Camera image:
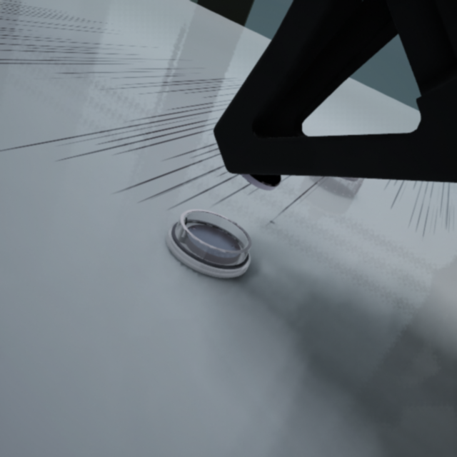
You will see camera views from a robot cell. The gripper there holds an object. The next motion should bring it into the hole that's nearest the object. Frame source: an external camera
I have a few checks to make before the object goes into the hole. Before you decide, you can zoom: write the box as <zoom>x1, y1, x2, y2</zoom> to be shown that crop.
<zoom>130, 100, 310, 280</zoom>
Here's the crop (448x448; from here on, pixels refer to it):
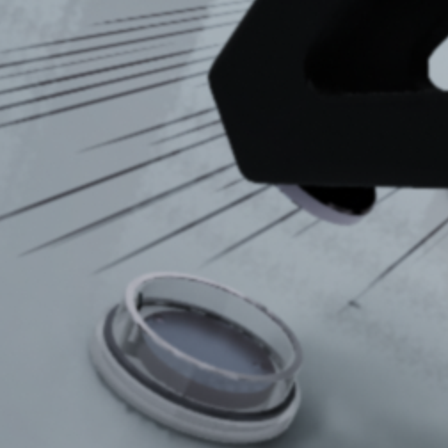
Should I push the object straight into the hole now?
Not yet. Swing the object's back end 18.2° left and 9.4° away from the camera, pivoting on its leading end. Shift the object 1.9 mm left. Then slide it straight in.
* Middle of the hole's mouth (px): (215, 323)
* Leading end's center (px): (301, 167)
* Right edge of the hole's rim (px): (292, 358)
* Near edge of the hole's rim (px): (199, 359)
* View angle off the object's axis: 64.2°
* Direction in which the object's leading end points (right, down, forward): [-0.61, 0.58, 0.54]
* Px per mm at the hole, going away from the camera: 3.3
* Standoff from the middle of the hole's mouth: 24.9 mm
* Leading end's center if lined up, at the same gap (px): (287, 159)
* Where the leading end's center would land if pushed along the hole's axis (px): (227, 331)
